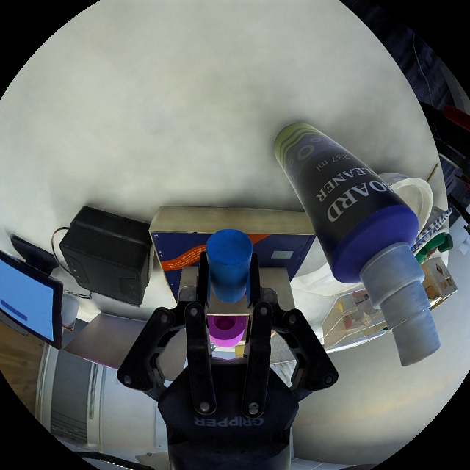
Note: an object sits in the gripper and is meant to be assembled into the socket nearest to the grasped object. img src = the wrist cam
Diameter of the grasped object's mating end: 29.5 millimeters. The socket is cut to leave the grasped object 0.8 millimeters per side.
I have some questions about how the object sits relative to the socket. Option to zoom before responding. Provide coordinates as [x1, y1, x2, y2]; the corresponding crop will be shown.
[120, 220, 300, 400]
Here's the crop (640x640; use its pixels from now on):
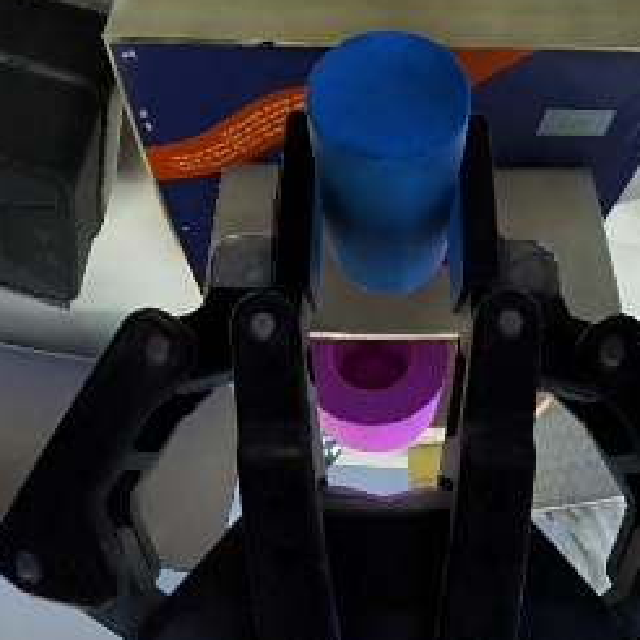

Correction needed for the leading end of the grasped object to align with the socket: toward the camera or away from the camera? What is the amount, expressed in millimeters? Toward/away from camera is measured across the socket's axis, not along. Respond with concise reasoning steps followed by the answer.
Leading end at (388, 239), socket at (372, 352)
Gap along the axis ≈ 101.9 mm
Pushed straight in, it lands at (387, 364)
Its miss has a component of 11.7 px toward the camera
Scale that way ≈ 2.42 px/mm
Offset = 11.7 / 2.42 = 4.8 mm
=> Away, 4.8 mm

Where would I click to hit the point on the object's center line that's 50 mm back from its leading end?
(387, 122)

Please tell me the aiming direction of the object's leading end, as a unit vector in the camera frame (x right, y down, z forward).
[-0.02, 0.66, 0.75]
